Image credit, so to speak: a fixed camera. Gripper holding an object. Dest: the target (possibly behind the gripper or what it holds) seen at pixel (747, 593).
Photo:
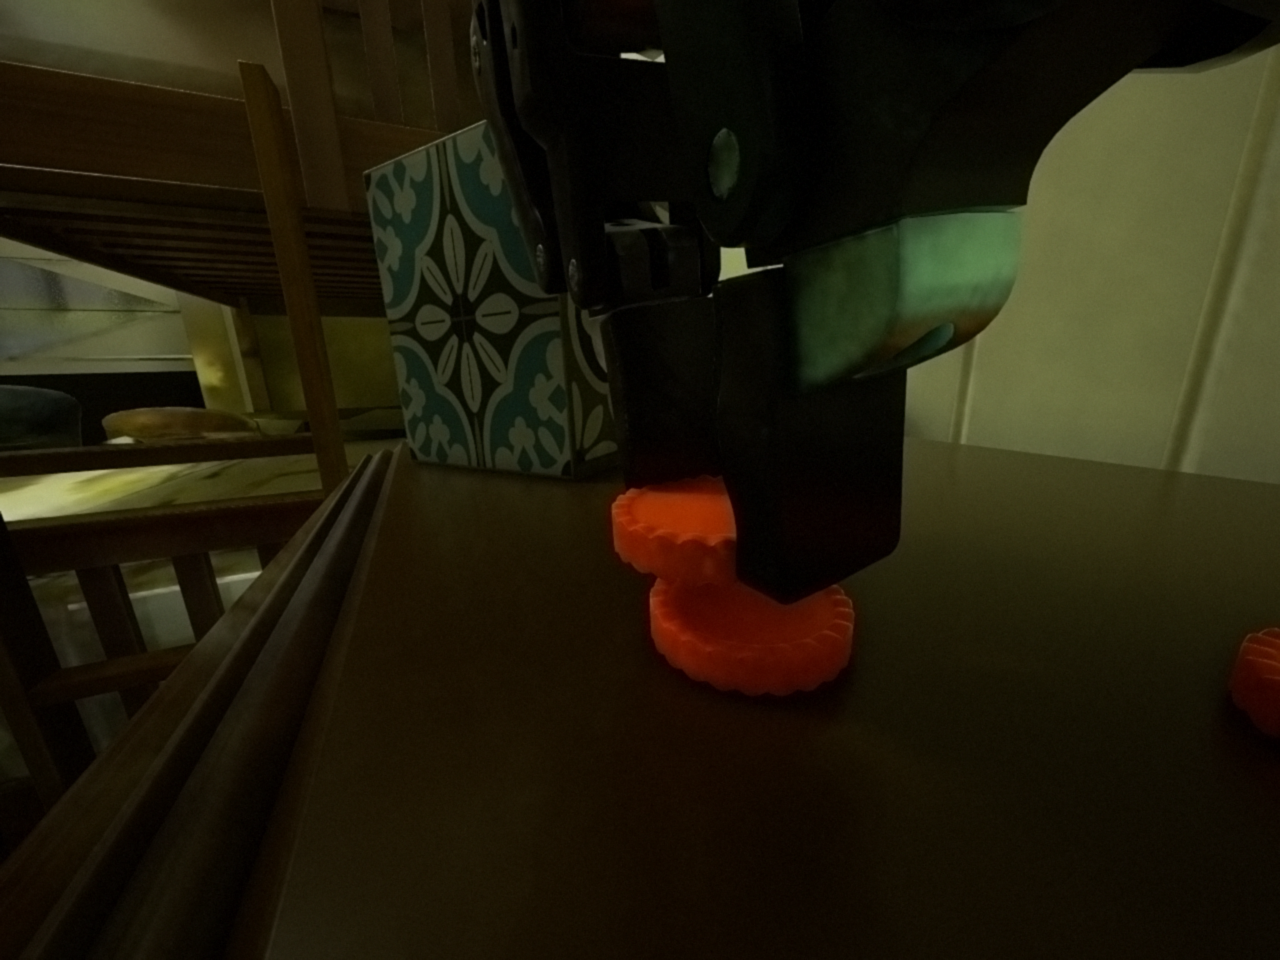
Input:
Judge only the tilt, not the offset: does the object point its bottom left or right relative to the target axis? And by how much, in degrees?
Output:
right, 1°
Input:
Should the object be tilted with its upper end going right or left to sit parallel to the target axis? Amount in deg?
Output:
right, 1°
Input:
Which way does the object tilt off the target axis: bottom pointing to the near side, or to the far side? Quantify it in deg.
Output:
far side, 1°
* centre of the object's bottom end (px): [713, 539]
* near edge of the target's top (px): [750, 654]
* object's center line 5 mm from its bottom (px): [712, 510]
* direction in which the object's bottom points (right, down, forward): [0.05, 0.96, 0.26]
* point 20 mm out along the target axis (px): [750, 475]
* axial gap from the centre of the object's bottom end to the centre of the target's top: 9.3 mm
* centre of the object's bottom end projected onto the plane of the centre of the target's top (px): [712, 591]
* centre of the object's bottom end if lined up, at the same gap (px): [748, 540]
